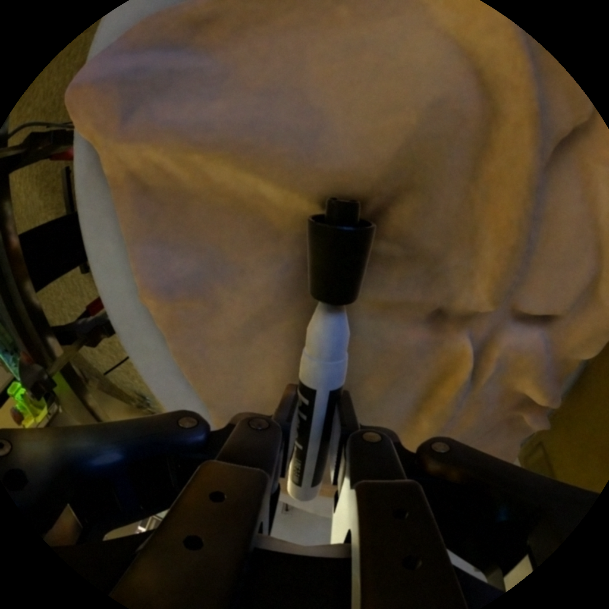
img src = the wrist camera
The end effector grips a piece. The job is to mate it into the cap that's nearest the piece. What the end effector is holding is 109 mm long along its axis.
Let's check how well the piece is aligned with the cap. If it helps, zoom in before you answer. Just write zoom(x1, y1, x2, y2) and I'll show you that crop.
zoom(260, 260, 450, 450)
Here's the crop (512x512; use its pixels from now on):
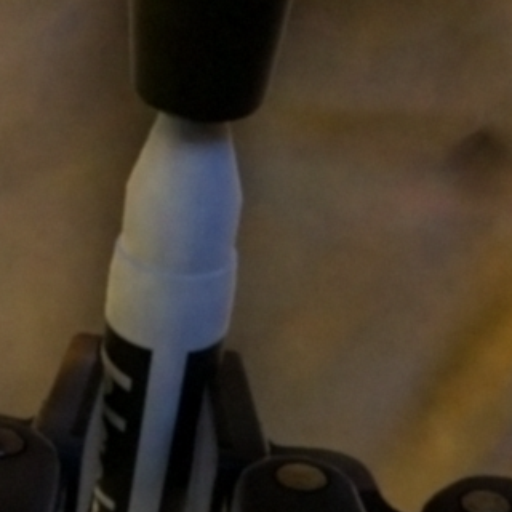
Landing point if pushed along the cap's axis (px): (197, 88)
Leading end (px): (194, 113)
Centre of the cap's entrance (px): (199, 88)
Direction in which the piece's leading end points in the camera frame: [0.09, -0.96, -0.28]
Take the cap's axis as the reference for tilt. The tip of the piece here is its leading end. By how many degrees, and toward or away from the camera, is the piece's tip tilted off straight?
15 degrees, away from the camera.
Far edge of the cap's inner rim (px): (202, 61)
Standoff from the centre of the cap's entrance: 0.0035 m
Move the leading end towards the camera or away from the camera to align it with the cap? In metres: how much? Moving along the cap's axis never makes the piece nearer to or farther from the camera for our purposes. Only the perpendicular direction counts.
0.0001 m towards
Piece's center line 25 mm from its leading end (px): (170, 293)
